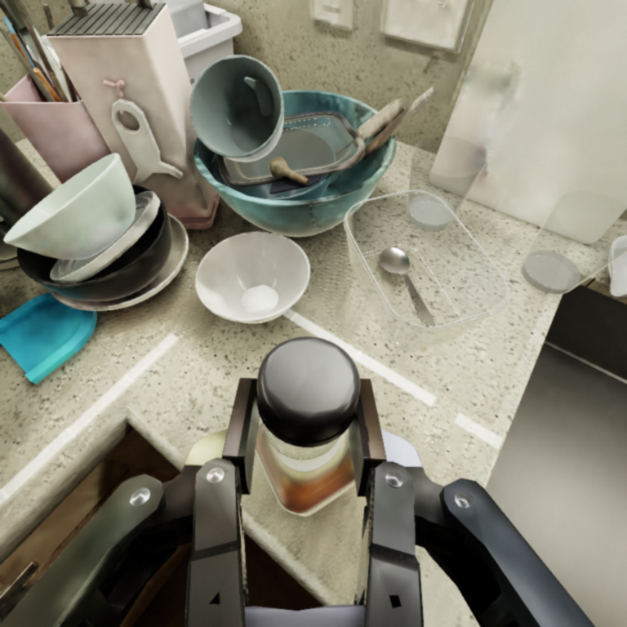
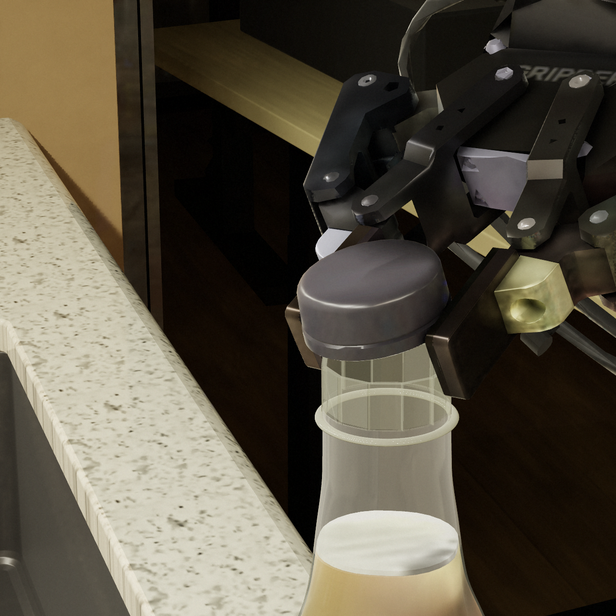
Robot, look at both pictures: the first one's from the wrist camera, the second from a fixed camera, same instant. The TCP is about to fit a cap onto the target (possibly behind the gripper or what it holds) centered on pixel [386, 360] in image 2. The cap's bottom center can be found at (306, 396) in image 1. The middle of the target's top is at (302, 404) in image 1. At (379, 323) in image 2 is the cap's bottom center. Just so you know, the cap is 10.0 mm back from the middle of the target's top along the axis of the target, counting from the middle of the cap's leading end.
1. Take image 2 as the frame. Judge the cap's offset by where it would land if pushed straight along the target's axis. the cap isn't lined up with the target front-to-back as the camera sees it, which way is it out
back, away from the camera
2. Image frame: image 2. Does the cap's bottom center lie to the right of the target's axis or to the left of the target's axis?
left
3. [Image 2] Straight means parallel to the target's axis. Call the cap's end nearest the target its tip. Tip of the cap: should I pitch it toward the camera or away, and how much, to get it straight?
Toward, 7°
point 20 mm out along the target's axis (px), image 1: (300, 388)
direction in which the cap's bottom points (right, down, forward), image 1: [-0.06, 0.70, 0.71]
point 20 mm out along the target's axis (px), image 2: (386, 289)
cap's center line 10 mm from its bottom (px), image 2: (372, 290)
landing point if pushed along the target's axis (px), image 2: (379, 359)
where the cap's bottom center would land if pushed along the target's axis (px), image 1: (307, 404)
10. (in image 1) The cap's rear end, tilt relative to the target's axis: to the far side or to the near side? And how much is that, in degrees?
11° to the far side
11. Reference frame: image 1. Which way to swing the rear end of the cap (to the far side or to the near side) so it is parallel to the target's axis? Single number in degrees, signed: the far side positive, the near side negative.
-11
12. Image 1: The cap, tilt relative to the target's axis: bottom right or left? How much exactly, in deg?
7° left
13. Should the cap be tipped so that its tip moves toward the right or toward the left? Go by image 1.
Its tip should move toward the right.
